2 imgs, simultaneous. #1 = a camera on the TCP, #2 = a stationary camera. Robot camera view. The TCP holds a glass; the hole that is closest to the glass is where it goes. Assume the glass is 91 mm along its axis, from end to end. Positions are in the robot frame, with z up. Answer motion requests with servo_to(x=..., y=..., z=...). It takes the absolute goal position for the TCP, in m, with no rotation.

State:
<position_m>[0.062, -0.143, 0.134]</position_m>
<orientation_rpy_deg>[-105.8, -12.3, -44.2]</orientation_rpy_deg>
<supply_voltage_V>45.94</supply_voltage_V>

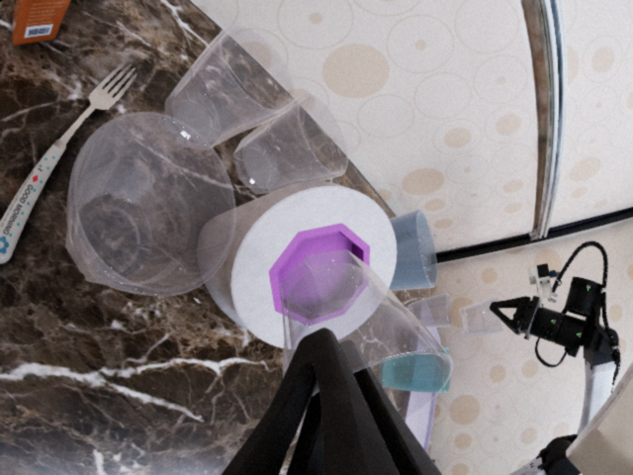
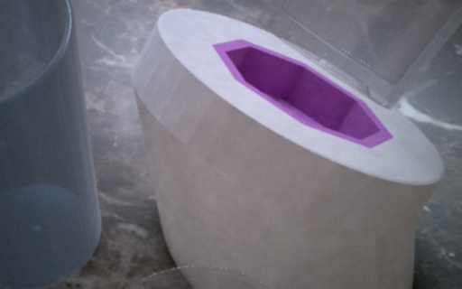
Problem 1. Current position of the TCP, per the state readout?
[0.062, -0.143, 0.134]
